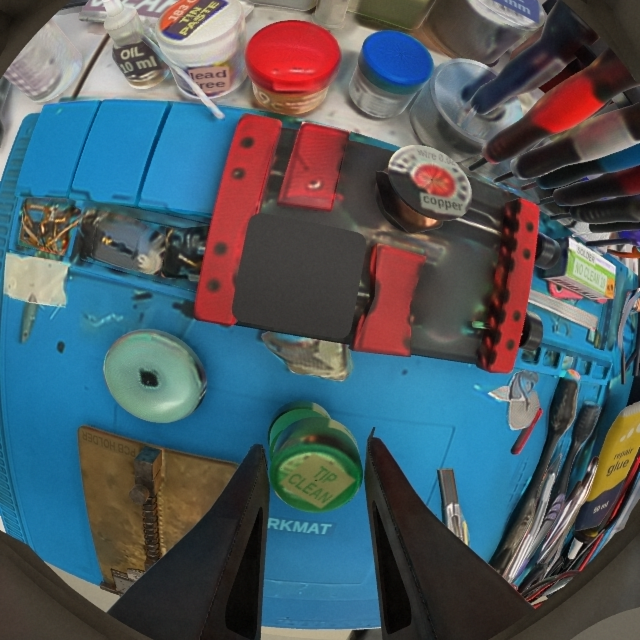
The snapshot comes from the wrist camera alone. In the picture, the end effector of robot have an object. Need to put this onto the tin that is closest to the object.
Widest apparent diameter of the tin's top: 71 px
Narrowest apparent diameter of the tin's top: 60 px

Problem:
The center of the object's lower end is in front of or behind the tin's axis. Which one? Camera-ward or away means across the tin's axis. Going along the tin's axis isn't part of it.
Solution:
In front

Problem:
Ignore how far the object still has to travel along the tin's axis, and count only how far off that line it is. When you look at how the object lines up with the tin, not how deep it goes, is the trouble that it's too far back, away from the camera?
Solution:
No
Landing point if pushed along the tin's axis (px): (314, 448)
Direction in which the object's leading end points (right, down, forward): [0.00, -0.10, 1.00]
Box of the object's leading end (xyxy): [274, 417, 358, 487]
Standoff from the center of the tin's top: 4.9 mm
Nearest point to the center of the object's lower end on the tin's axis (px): (305, 460)
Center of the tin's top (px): (304, 454)
